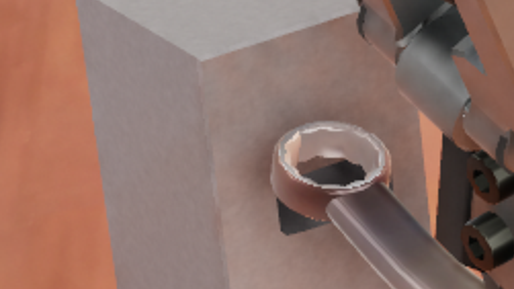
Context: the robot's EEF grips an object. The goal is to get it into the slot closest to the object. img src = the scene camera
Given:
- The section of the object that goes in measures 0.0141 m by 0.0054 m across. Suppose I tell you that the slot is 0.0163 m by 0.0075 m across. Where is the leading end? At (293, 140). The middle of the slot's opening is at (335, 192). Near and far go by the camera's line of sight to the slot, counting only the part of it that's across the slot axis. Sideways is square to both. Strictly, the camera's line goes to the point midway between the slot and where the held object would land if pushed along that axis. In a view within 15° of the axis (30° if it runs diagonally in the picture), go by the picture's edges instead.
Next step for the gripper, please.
Swing the object's tail end 6° up in the image and 18° towards the camera, pivoting on its leading end. Move the object 2.8 mm down in the image and 11.0 mm away from the camera. Then guide it straight in.
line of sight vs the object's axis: 54°
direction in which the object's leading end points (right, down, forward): [-0.64, -0.50, 0.59]
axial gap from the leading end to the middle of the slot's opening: 2.1 mm
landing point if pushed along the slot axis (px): (284, 135)
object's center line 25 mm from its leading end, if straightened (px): (400, 204)
